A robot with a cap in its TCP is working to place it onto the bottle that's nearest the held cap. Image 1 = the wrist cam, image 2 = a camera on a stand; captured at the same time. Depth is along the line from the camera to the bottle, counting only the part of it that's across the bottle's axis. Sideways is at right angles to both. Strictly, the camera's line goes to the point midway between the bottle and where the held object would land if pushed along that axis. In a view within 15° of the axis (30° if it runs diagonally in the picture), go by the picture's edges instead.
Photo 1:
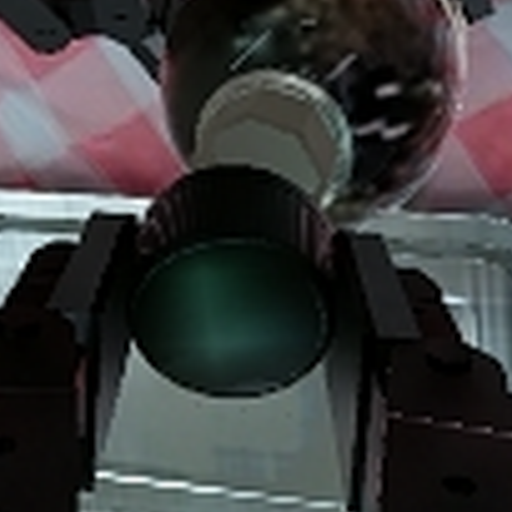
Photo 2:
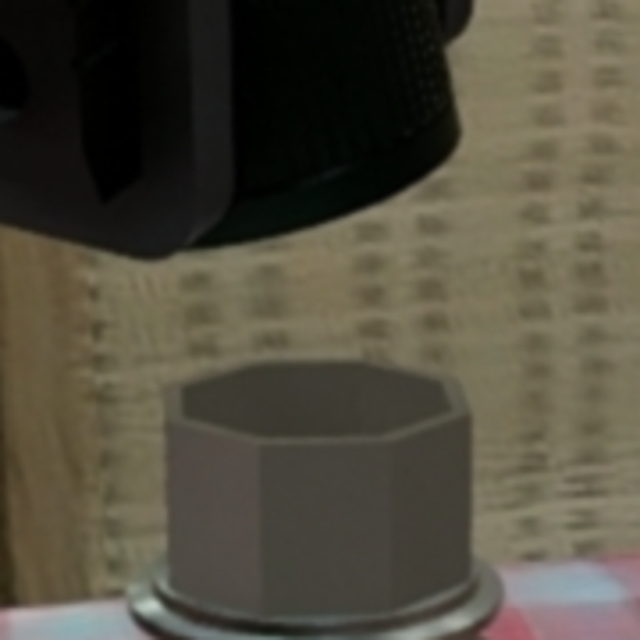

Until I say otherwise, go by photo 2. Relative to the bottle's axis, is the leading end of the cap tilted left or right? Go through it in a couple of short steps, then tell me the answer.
Leading end at [267, 175]
10 mm back along its center line: [234, 47]
If it were straight, that would be at [264, 40]
The difference has a component of 30.6 px left
At about 13.84 px/mm, that's 30.6 / 13.84 = 2.2 mm
Its rear end leans asin(2.2 / 10) = 13° that way, so its leading end points right
=> Right
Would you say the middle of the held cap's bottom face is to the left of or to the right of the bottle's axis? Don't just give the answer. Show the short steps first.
Leading end at [267, 175], bottle at [314, 398]
Gap along the axis ≈ 16.8 mm
Pushed straight on, it lands at [271, 394]
Its miss has a component of 43.3 px left
Scale that way ≈ 13.3 px/mm
Offset = 43.3 / 13.3 = 3.3 mm
=> Left
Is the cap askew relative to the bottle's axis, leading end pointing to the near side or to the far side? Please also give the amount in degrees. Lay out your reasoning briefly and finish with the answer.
If it were straight, the cap would be seen about 78° from end-on
It's seen about 73° from end-on
Its rear end leans 78 - 73 = 5° to the near side, so its leading end points to the far side
=> Far side, 5°
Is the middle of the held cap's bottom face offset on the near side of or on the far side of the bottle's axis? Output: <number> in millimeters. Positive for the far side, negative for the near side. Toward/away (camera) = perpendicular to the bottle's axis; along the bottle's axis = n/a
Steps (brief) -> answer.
Photo 2: leading end at [267, 175], bottle at [314, 398]
Photo 1: leading end at [234, 246], bottle at [256, 180]
Let g be the gap along the axis, d the offset away from photo 2's camera, and s the offset to the right in photo 2
s ≈ -3.3 mm
In photo 2 it looks 16.5 mm out along the axis: 0.96 g + 0.28 d = 16.5
In photo 1 it looks 1.7 mm across the axis (right is positive): -0.63 d - 0.77 s = 1.7
Solving: g = 16.8 mm, d = 1.3 mm
=> +1.3
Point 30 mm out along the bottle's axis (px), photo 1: [211, 266]
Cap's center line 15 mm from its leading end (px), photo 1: [231, 311]
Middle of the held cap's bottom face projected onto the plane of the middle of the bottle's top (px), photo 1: [257, 200]
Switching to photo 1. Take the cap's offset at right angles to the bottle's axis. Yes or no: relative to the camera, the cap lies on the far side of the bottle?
Yes
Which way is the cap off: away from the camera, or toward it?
away
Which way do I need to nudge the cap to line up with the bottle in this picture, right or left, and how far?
Left, 1.7 mm
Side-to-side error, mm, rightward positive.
1.7 mm
